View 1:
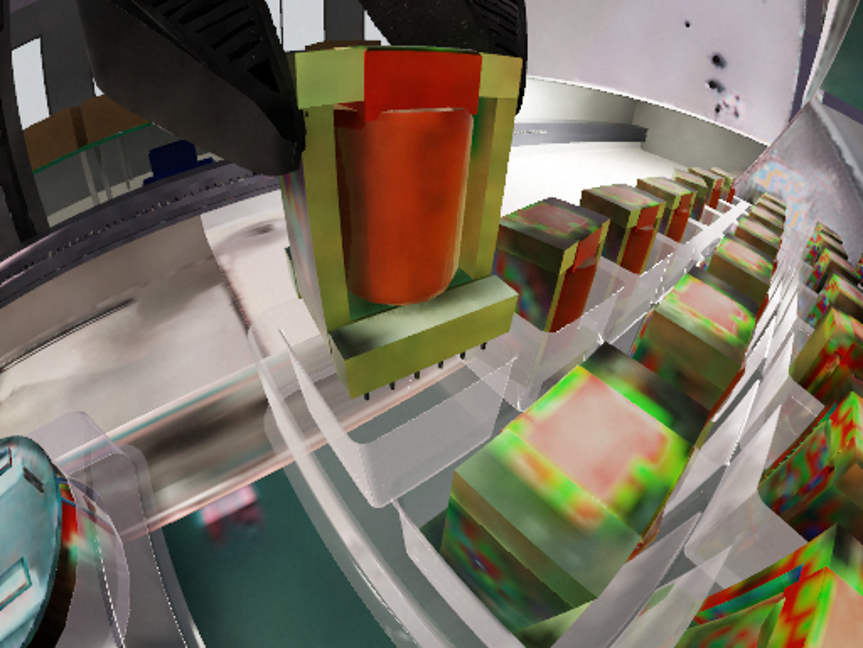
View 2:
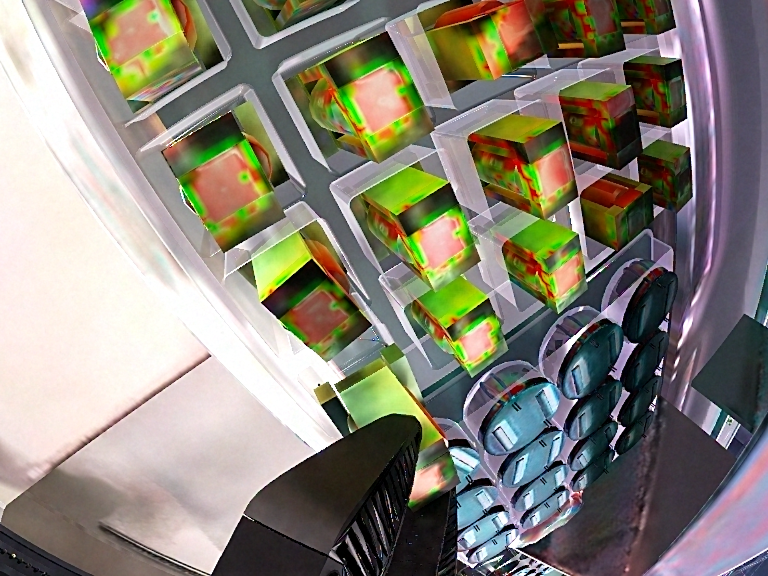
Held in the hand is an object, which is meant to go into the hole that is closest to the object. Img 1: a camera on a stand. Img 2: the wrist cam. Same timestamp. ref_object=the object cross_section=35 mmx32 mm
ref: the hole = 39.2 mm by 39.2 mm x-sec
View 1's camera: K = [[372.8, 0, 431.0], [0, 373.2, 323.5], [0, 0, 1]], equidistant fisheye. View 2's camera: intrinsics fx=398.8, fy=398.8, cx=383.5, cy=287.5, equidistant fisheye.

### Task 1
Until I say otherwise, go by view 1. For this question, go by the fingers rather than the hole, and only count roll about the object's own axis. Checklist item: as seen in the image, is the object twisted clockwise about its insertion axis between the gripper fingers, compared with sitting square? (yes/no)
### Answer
Yes

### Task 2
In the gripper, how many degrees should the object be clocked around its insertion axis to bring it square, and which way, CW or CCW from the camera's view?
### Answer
6° CCW

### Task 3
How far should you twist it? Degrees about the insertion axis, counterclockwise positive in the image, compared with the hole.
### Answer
+5

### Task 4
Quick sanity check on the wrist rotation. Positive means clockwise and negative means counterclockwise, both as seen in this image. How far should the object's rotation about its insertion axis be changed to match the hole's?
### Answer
-5°

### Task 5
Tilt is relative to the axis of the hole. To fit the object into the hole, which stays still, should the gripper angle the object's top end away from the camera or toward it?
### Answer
Angle the top end 3 degrees away from the camera.

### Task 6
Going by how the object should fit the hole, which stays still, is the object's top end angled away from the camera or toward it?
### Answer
The top end is angled 3 degrees toward the camera.

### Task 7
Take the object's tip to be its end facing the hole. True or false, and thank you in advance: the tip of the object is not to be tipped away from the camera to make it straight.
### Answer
True
